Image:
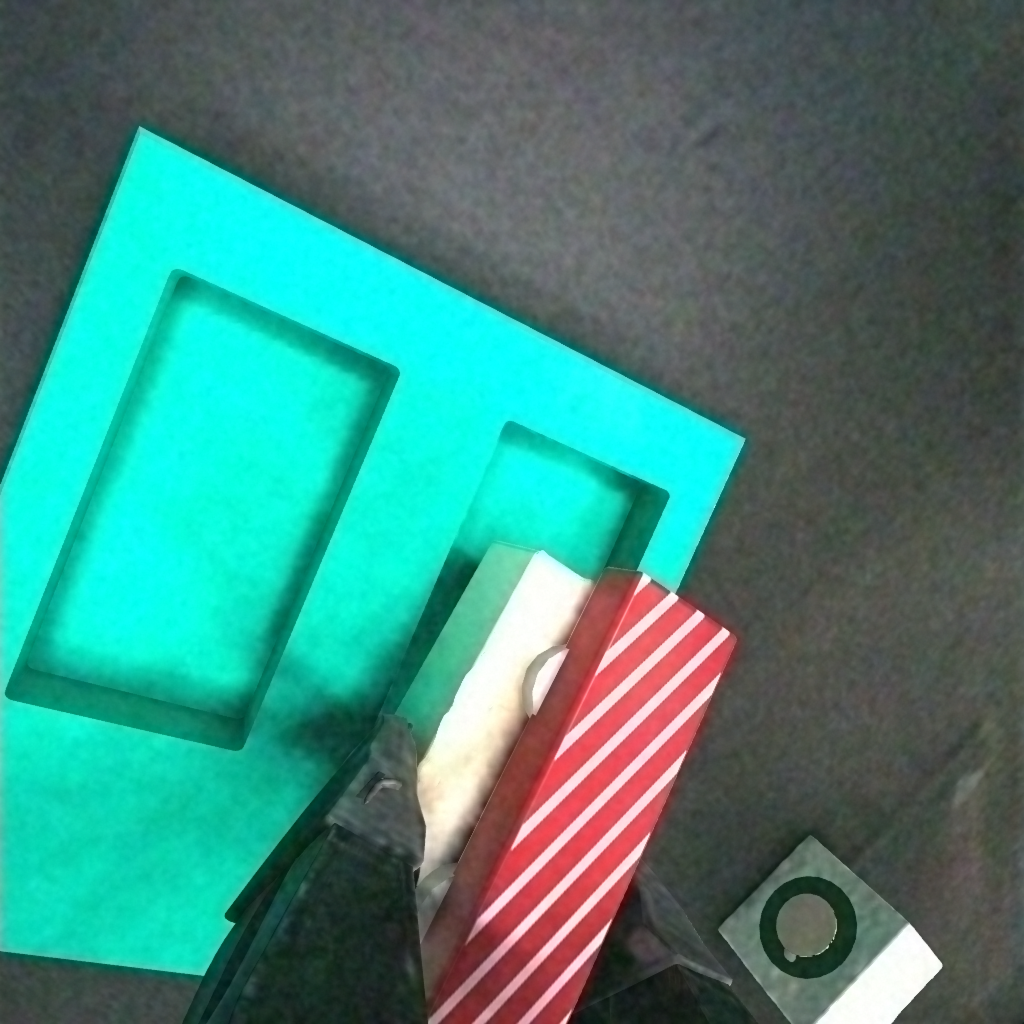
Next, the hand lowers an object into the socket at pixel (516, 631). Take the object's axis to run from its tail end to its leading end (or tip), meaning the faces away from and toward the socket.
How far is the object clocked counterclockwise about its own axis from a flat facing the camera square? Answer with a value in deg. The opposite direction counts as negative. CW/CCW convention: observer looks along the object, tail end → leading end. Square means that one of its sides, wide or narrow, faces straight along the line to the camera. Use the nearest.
+9
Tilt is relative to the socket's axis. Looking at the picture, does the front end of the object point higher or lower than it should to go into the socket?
lower
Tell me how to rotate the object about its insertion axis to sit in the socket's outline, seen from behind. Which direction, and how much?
Counterclockwise, 11 degrees
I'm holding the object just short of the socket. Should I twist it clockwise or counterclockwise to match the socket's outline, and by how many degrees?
Counterclockwise, 11 degrees.
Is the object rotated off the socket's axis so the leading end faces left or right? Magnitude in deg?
left, 7°
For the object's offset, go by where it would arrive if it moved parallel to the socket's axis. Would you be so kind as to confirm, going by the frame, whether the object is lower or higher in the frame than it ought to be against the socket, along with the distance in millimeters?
Lower, 18.5 mm
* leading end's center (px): (471, 757)
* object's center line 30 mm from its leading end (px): (550, 818)
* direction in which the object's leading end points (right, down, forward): [-0.43, 0.00, 0.90]
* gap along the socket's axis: 11.1 mm
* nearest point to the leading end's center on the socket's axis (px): (536, 652)
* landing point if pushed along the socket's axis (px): (456, 728)
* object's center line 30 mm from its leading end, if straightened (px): (526, 863)
